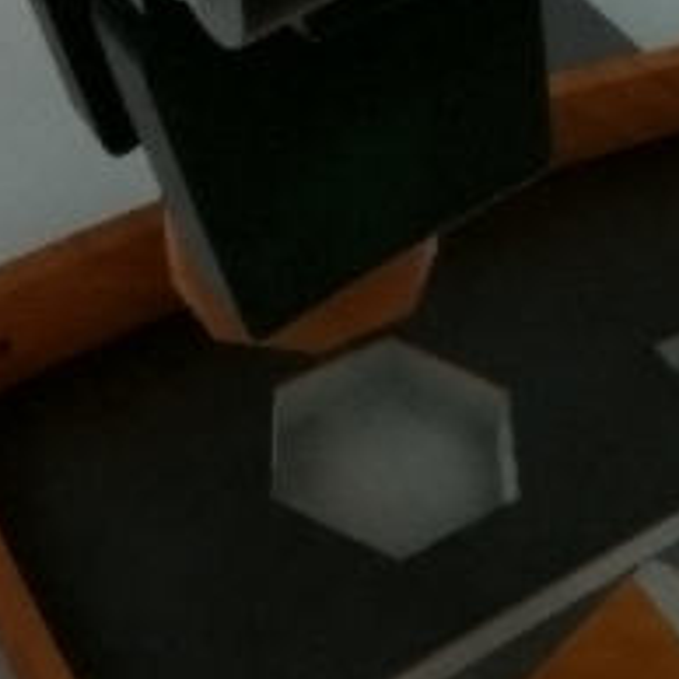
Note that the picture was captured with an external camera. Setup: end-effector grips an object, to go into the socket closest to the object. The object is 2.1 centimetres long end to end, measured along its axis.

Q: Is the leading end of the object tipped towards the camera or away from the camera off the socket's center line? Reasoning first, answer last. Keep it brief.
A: If it were straight, the object would be seen about 44° from end-on
It's seen about 52° from end-on
Its rear end leans 52 - 44 = 8° away from the camera, so its leading end points towards the camera
Answer: towards

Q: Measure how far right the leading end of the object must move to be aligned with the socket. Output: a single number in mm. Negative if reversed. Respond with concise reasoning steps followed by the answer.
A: Leading end at (305, 271), socket at (394, 438)
Gap along the axis ≈ 17.9 mm
Pushed straight in, it lands at (300, 447)
Its miss has a component of 93.2 px left
Scale that way ≈ 13.52 px/mm
Offset = 93.2 / 13.52 = 6.9 mm
Answer: 6.9

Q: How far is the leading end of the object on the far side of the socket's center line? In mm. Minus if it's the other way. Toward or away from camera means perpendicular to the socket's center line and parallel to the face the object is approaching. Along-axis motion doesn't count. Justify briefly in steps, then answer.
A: Leading end at (305, 271), socket at (394, 438)
Gap along the axis ≈ 17.9 mm
Pushed straight in, it lands at (300, 447)
Its miss has a component of 13.4 px towards the camera
Scale that way ≈ 11.16 px/mm
Offset = 13.4 / 11.16 = 1.2 mm
Answer: -1.2
